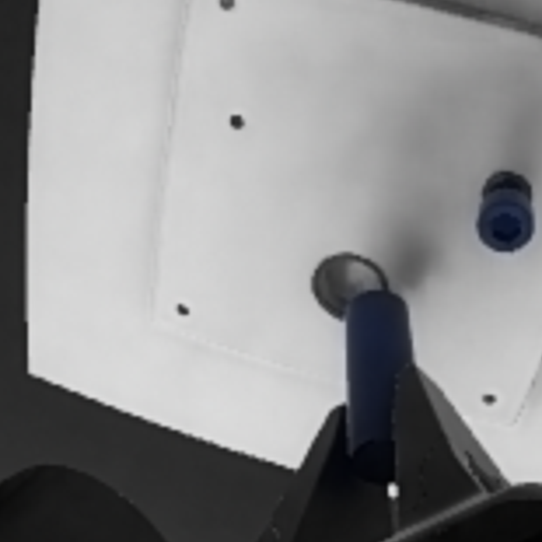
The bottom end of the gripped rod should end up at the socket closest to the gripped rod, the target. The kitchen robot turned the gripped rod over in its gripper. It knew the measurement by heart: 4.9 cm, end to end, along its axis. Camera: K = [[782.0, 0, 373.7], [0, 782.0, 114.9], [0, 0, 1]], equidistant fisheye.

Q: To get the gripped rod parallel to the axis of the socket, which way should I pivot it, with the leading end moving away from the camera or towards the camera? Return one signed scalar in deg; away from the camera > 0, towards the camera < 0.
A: 4

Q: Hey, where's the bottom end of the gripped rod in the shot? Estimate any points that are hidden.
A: (376, 312)

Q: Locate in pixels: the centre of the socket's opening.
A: (350, 289)

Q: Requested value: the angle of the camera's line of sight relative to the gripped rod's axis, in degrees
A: 40

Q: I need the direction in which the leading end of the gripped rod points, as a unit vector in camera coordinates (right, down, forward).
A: [-0.05, -0.43, 0.90]

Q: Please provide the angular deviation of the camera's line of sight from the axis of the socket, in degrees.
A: 33

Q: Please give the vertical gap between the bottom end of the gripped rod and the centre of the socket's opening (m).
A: 0.009

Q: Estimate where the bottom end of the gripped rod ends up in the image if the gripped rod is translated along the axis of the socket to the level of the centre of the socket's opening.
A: (382, 294)
